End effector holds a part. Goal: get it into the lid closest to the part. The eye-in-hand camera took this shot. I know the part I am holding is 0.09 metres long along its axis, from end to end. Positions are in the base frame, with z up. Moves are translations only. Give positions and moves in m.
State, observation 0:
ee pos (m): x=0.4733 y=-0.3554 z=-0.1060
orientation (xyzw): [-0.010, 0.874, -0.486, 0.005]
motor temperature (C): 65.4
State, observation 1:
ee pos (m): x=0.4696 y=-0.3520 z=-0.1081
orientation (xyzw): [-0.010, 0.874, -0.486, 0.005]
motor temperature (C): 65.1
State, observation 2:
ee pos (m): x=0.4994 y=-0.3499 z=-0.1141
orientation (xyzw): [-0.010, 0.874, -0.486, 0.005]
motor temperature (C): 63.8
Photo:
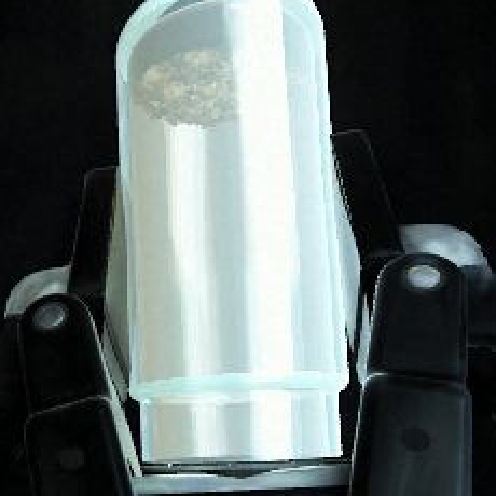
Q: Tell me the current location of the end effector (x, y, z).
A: x=0.4994 y=-0.3499 z=-0.1141
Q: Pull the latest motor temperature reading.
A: 63.8 C
